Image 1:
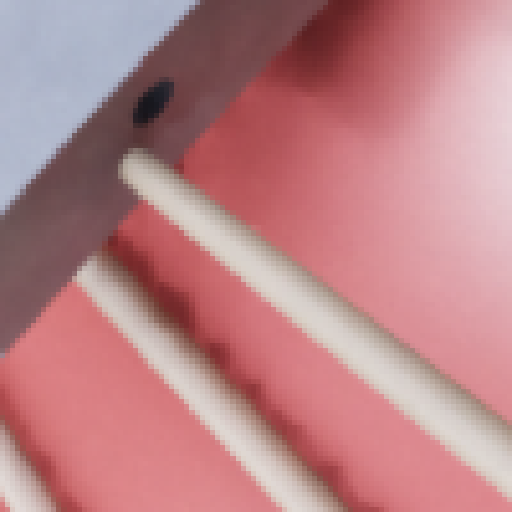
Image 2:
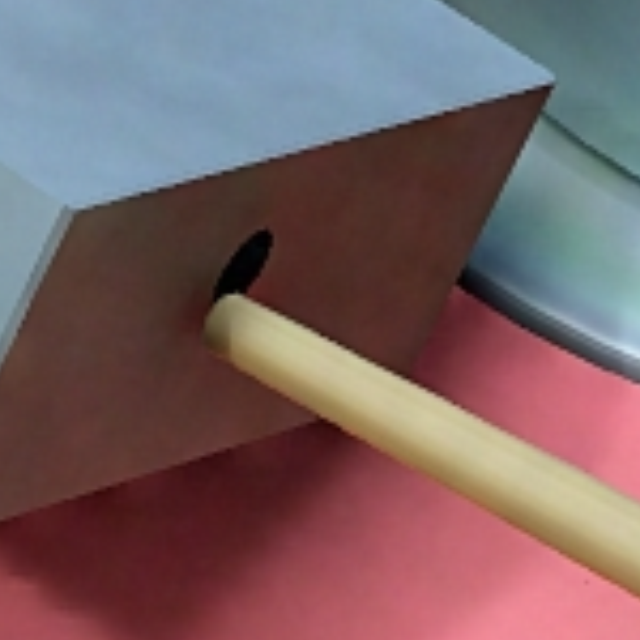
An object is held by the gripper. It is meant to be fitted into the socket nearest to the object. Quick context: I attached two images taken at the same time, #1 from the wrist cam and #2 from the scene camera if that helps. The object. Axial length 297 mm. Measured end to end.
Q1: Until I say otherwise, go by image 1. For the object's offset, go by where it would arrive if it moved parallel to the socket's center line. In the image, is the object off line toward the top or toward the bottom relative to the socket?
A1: Toward the bottom
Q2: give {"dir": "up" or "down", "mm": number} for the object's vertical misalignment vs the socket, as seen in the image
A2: {"dir": "down", "mm": 7}
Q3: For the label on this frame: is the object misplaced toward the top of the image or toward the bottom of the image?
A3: Bottom
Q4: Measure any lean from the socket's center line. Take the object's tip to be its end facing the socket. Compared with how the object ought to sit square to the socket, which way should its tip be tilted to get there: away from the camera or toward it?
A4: Toward it
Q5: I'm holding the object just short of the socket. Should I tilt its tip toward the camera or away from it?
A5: Toward the camera.
